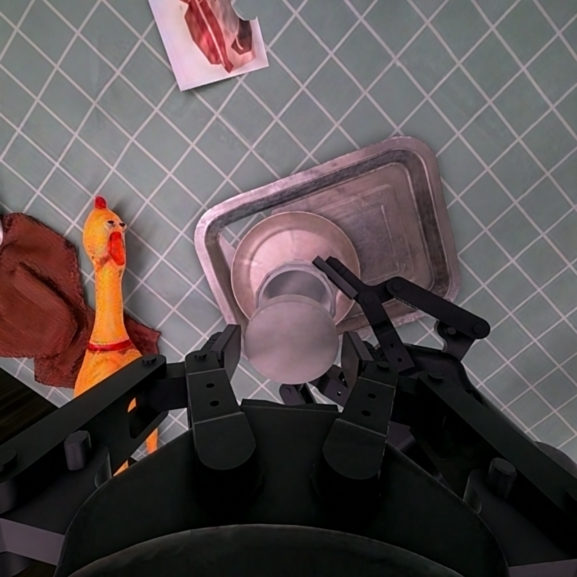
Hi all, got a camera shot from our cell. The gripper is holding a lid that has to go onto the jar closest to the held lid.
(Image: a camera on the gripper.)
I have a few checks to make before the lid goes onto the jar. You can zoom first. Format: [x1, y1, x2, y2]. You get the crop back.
[190, 210, 390, 410]
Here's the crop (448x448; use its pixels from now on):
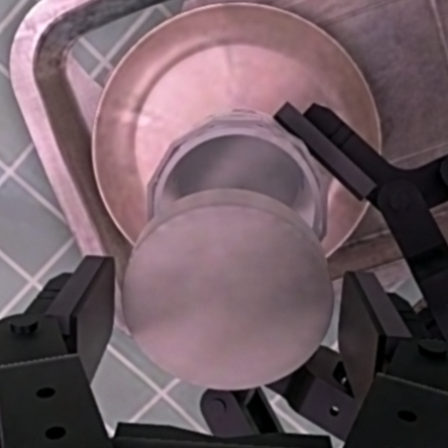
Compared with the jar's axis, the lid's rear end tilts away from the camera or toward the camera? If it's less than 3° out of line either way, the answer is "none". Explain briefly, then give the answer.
If it were straight, the lid would be seen about 23° from end-on
It's seen about 31° from end-on
Its rear end leans 31 - 23 = 8° away from the camera, so its leading end points toward the camera
So: Away
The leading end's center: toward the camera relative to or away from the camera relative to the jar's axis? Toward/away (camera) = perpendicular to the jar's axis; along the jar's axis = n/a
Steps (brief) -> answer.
Leading end at [234, 284], jar at [237, 211]
Gap along the axis ≈ 7.0 mm
Pushed straight on, it lands at [234, 274]
Its miss has a component of 63.9 px away from the camera
Scale that way ≈ 3.47 px/mm
Offset = 63.9 / 3.47 = 18.4 mm
So: Away
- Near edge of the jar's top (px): [237, 126]
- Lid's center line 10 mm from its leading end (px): [233, 305]
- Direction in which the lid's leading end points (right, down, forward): [0.04, -0.35, 0.94]
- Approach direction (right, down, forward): [0.03, -0.21, 0.98]
